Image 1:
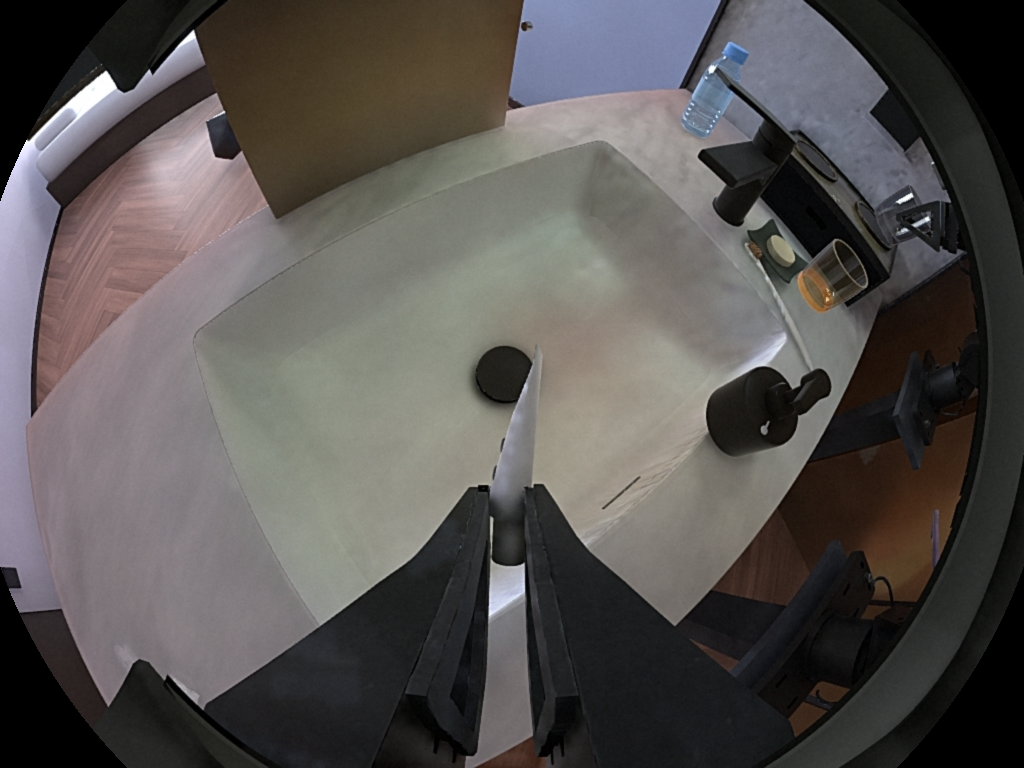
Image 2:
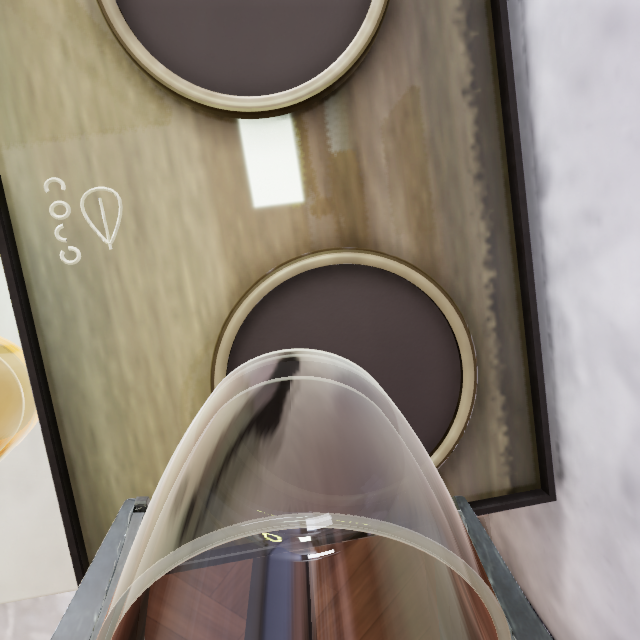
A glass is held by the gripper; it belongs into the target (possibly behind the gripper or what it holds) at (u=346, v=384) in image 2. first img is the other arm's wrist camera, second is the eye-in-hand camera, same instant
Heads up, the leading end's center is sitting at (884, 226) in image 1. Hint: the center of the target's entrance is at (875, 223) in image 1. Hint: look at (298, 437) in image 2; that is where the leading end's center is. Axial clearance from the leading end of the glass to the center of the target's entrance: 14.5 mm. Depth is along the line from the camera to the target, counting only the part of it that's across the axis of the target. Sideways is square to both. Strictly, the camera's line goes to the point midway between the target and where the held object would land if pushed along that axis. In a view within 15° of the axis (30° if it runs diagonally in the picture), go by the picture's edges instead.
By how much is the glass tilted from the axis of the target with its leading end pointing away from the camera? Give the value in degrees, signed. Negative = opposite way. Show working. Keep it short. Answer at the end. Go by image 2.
Leading end at (298, 437)
50 mm back along its center line: (302, 559)
If it were straight, that would be at (303, 524)
The difference has a component of 35.3 px away from the camera
At about 4.19 px/mm, that's 35.3 / 4.19 = 8.4 mm
Its tail end leans asin(8.4 / 50) = 10° that way, so its leading end points toward the camera
Final answer: -10
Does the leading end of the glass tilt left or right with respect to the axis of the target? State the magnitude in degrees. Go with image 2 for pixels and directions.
Right, 2°
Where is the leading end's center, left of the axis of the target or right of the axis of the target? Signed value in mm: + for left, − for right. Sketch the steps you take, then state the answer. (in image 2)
Leading end at (298, 437), target at (346, 384)
Gap along the axis ≈ 14.5 mm
Pushed straight in, it lands at (297, 421)
Its miss has a component of 55.7 px left
Scale that way ≈ 2.9 px/mm
Offset = 55.7 / 2.9 = 19.2 mm
Final answer: 19.2
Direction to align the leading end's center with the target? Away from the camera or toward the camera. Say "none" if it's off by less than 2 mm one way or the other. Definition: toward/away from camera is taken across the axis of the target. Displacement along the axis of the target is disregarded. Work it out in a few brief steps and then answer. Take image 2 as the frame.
Image 2: leading end at (298, 437), target at (346, 384)
Image 1: leading end at (884, 226), target at (875, 223)
Let g be the gap along the axis, d the offset away from image 2's camera, and s the offset to the right in image 2
s ≈ -19.2 mm
In image 2 it looks 9.5 mm out along the axis: 0.29 g + 0.94 d + 0.18 s = 9.5
In image 1 it looks 9.7 mm out along the axis: 0.97 g + 0.04 d + 0.25 s = 9.7
Solving: g = 14.6 mm, d = 9.3 mm
Final answer: Toward
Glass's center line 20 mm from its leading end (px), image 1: (893, 221)
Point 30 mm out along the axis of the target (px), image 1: (887, 213)
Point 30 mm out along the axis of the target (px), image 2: (358, 413)
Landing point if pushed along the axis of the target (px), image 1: (878, 231)
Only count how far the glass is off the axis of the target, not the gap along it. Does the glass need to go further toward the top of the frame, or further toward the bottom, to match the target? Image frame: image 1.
Further toward the top
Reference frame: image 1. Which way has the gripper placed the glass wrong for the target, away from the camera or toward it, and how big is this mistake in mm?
Toward the camera, 17.5 mm.
